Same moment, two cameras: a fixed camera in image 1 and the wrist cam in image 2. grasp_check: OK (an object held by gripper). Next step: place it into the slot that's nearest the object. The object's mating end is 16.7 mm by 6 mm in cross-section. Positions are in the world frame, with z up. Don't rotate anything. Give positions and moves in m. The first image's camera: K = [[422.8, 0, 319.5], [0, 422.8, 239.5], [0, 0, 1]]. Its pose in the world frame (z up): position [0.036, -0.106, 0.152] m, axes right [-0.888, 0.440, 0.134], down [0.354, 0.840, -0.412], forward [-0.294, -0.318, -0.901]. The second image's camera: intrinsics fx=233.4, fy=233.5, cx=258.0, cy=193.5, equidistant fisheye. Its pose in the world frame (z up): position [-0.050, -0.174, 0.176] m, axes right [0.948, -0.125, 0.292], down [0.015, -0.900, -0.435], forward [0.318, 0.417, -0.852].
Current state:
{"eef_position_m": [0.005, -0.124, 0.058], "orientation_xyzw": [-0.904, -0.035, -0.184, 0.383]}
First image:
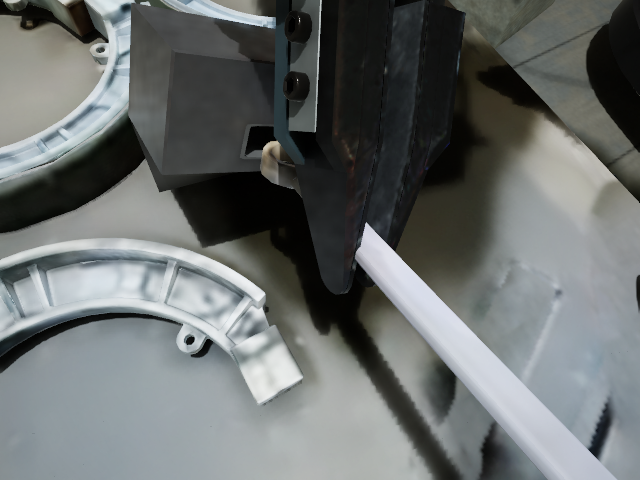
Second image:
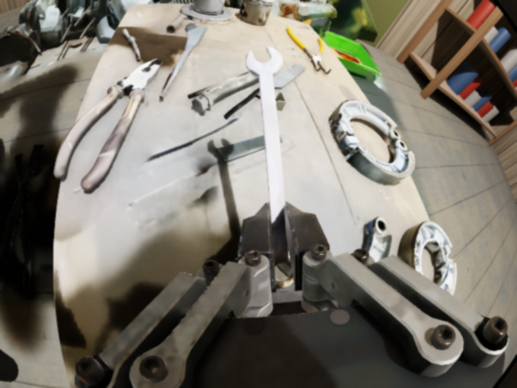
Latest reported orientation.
[-0.904, -0.035, -0.184, 0.383]
